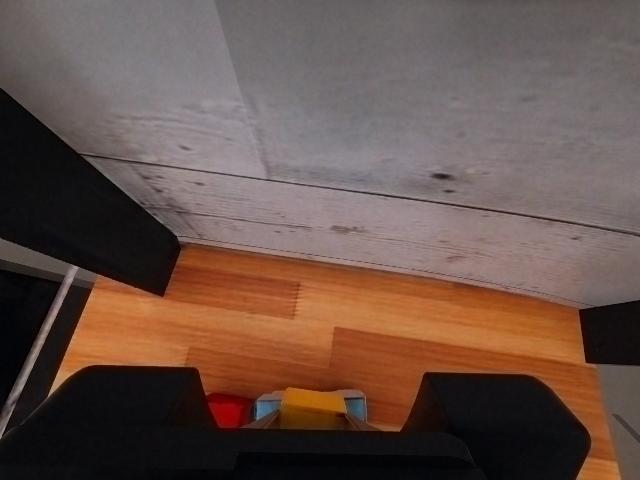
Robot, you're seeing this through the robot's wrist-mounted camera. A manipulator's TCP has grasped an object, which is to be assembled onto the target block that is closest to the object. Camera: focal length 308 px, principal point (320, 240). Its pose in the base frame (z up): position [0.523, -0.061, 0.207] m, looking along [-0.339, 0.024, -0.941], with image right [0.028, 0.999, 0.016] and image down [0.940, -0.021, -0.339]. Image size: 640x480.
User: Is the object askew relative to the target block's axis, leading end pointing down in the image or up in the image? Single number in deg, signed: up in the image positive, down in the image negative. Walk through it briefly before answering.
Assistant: Leading end at (311, 420)
10 mm back along its center line: (310, 428)
If it were straight, that would be at (311, 424)
The difference has a component of 3.4 px down in the image
At about 2.36 px/mm, that's 3.4 / 2.36 = 1.4 mm
Its rear end leans asin(1.4 / 10) = 8° that way, so its leading end points up in the image
Answer: +8
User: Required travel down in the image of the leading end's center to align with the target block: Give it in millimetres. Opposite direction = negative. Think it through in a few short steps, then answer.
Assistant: Leading end at (311, 420), target block at (310, 429)
Gap along the axis ≈ 4.4 mm
Pushed straight on, it lands at (311, 418)
Its miss has a component of 10.5 px up in the image
Scale that way ≈ 2.17 px/mm
Offset = 10.5 / 2.17 = 4.8 mm
Answer: +4.8
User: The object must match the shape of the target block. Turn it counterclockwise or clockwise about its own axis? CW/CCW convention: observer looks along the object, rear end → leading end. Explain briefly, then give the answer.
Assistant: Across its leading end, its midline runs from (282, 416) to (339, 424)
Matched to the target block, that would run from (282, 421) to (340, 419)
So it's rolled about 9° clockwise
Answer: Counterclockwise
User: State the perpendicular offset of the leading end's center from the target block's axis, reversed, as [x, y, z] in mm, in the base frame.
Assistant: [4.8, -0.5, 0.0]
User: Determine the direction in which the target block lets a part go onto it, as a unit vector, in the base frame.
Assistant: [0.00, 0.00, -1.00]
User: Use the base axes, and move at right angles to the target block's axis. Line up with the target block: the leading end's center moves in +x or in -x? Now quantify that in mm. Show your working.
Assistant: Move right ≈ -0.4 mm, along [0.03, 1.00, 0.00]
Move down in the image ≈ 4.8 mm, along [1.00, -0.03, 0.00]
x: -0.4 × 0.03 + 4.8 × 1.0 = 4.8 mm
Answer: +x, 4.8 mm
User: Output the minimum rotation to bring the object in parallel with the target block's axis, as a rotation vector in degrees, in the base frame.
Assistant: [-1, -8, 0]
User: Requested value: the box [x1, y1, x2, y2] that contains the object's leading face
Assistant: [278, 386, 343, 456]
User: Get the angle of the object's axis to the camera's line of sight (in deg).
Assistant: 19°
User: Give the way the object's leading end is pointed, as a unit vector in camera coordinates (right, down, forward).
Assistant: [0.00, 0.20, 0.98]
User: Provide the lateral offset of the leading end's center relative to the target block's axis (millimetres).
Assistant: 4.9 mm
